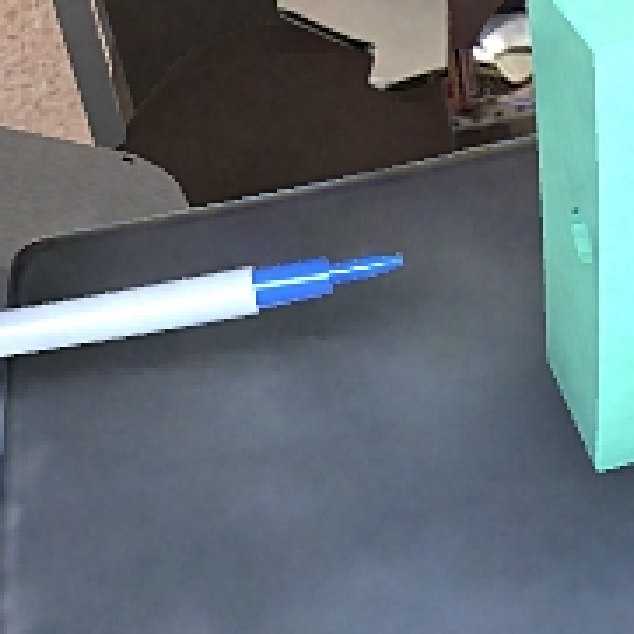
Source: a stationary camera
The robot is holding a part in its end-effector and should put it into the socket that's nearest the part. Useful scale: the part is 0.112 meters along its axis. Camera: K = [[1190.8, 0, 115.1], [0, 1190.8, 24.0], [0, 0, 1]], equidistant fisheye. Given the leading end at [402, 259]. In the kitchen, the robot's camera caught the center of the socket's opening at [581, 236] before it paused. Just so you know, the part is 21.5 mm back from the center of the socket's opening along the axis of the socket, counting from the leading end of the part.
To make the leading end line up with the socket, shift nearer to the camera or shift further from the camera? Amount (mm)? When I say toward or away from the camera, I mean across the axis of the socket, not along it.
2 mm nearer
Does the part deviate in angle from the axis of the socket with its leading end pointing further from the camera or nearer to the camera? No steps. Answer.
Nearer
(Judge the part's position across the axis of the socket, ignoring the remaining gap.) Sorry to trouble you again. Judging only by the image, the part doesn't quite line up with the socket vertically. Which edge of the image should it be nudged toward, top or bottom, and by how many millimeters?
Bottom, 2 mm
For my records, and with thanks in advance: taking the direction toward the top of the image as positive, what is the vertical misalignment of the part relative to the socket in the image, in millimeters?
+2 mm
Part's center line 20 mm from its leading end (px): [240, 292]
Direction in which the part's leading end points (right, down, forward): [0.95, -0.22, -0.22]
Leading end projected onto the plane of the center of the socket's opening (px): [573, 219]
